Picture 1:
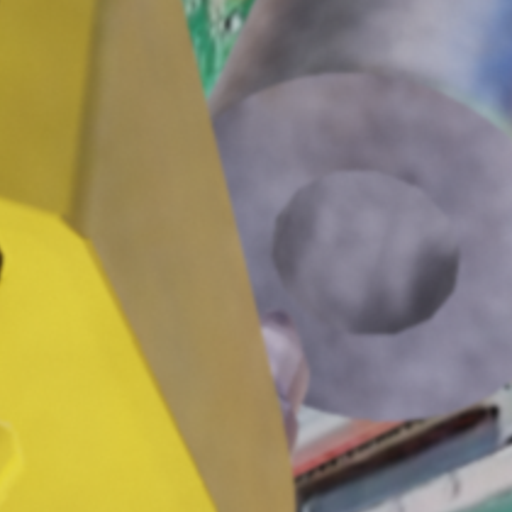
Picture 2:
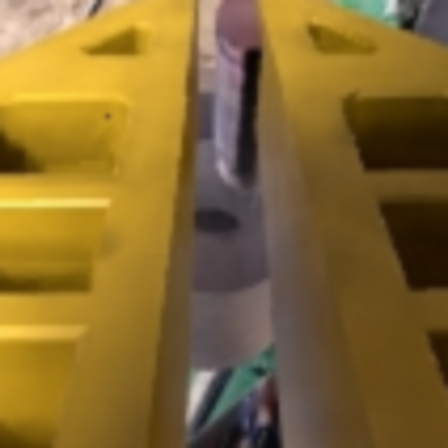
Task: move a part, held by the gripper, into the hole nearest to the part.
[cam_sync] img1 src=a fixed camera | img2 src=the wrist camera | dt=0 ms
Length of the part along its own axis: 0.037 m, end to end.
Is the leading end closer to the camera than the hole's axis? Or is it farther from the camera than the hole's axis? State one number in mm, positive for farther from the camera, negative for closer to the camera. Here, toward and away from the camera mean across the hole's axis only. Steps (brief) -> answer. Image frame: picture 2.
Picture 2: leading end at [242, 184], hole at [214, 184]
Picture 1: leading end at [277, 322], hole at [365, 254]
Let g be the gap along the axis, d the offset away from picture 2's camera, and s the offset to the right in picture 2
s ≈ 3.4 mm
In picture 2 it looks 0.3 mm out along the axis: 0.39 g + 0.92 d - 0.03 s = 0.3
In picture 1 it looks 5.5 mm out along the axis: 0.55 g + 0.35 d + 0.76 s = 5.5
Solving: g = 6.9 mm, d = -2.5 mm
Final answer: -2.5
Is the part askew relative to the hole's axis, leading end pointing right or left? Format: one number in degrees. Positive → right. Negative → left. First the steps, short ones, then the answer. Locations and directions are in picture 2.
Leading end at [242, 184]
30 mm back along its center line: [249, 54]
If it were straight, that would be at [256, 52]
The difference has a component of 6.7 px left
At about 10.18 px/mm, that's 6.7 / 10.18 = 0.7 mm
Its rear end leans asin(0.7 / 30) = 1° that way, so its leading end points right
Final answer: 1
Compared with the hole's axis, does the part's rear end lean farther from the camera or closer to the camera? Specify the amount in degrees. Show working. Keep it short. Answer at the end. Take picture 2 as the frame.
If it were straight, the part would be seen about 23° from end-on
It's seen about 23° from end-on
Its rear end leans 23 - 23 = 0°
Final answer: 0 degrees
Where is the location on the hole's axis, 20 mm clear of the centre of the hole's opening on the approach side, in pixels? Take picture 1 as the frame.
[303, 443]
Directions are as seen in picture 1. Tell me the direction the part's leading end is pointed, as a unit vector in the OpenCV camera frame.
[0.16, -0.51, 0.84]
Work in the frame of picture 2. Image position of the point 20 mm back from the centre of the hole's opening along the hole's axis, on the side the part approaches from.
[218, 107]
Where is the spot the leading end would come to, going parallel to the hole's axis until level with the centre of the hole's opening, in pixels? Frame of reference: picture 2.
[239, 207]
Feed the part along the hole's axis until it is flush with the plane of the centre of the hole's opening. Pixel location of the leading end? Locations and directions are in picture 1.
[299, 262]
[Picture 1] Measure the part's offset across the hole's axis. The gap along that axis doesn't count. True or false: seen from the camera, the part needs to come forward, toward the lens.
True
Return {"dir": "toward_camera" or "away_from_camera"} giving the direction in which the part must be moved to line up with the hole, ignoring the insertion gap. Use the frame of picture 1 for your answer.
{"dir": "toward_camera"}
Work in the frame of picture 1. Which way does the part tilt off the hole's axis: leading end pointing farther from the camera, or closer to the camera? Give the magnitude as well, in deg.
1 degree farther
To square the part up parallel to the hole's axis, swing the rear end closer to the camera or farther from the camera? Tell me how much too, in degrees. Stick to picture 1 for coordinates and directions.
1 degree farther
